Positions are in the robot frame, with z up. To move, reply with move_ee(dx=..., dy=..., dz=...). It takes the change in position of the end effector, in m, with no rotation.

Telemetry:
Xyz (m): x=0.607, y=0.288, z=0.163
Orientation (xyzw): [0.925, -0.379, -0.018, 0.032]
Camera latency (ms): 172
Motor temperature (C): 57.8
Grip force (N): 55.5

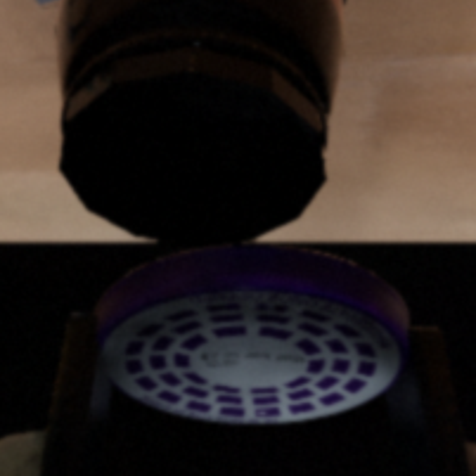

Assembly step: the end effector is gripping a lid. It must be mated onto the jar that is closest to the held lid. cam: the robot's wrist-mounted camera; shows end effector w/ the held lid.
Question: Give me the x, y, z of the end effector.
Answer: x=0.607, y=0.288, z=0.163
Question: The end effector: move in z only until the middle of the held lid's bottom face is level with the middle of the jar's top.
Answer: move_ee(dx=0.000, dy=0.000, dz=-0.034)
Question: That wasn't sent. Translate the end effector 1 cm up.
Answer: move_ee(dx=0.000, dy=0.000, dz=0.010)
